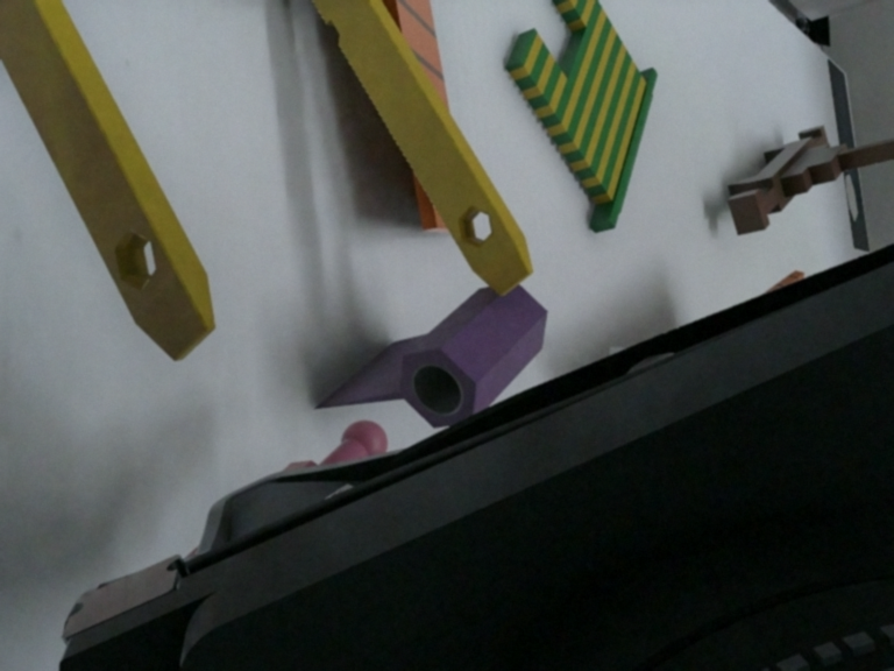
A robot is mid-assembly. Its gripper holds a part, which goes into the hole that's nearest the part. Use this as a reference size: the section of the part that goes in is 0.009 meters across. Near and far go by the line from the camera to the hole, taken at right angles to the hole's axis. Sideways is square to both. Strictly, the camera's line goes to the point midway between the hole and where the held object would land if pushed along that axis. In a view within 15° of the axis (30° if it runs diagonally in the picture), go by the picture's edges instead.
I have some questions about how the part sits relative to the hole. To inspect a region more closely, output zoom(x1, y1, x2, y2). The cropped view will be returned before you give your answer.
zoom(310, 310, 500, 500)
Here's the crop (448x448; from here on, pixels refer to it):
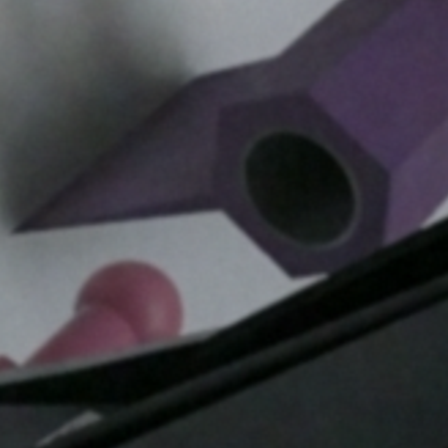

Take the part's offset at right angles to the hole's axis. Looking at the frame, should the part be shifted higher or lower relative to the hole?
Lower

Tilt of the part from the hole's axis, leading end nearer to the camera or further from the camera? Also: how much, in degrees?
0.2° nearer

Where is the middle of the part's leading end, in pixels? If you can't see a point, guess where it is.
(157, 287)

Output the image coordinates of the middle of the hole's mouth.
(299, 188)

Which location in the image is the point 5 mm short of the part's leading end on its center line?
(124, 318)

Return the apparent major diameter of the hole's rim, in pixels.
126

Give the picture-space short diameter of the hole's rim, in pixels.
93

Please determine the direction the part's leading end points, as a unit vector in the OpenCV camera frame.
[0.48, -0.43, 0.76]

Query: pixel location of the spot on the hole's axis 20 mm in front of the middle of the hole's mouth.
(181, 303)

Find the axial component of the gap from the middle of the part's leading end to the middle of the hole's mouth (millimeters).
20.5

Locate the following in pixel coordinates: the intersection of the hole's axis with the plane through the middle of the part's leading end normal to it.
(178, 306)

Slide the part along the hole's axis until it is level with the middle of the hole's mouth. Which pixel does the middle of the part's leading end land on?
(279, 170)
